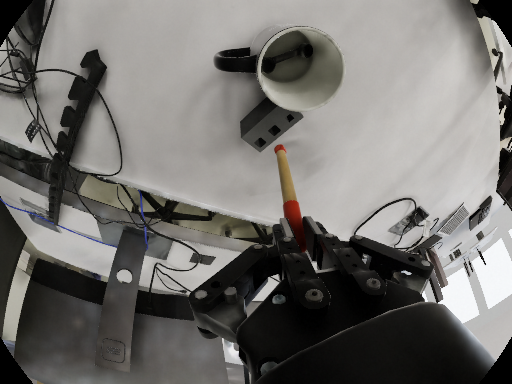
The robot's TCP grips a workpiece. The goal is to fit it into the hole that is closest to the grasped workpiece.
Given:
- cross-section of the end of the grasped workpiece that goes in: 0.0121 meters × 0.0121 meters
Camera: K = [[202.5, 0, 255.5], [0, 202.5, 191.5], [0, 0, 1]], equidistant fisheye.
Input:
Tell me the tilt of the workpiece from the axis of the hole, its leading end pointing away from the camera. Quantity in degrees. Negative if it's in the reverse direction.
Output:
-1

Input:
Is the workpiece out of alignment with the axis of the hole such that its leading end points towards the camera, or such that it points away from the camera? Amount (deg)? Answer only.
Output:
Towards, 1 degree

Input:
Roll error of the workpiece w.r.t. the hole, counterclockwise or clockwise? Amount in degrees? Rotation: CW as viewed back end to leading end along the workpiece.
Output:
Hard to tell from this view: probably between 24 degrees clockwise and 6 degrees counterclockwise. A closer look or another angle would help.

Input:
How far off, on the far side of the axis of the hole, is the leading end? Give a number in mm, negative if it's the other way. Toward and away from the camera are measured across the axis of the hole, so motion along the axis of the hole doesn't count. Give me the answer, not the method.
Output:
7.7

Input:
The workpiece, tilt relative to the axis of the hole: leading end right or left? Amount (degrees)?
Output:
Right, 3 degrees

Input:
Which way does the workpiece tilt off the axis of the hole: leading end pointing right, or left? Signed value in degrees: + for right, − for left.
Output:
3

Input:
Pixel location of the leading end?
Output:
(279,147)

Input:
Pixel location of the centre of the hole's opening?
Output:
(274,130)

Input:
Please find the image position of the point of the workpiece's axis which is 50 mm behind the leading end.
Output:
(285,176)

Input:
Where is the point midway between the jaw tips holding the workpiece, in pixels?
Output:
(294,228)

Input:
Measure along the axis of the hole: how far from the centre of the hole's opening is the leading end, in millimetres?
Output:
27.8 mm

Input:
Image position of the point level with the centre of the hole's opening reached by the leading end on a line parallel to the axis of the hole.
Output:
(276,135)
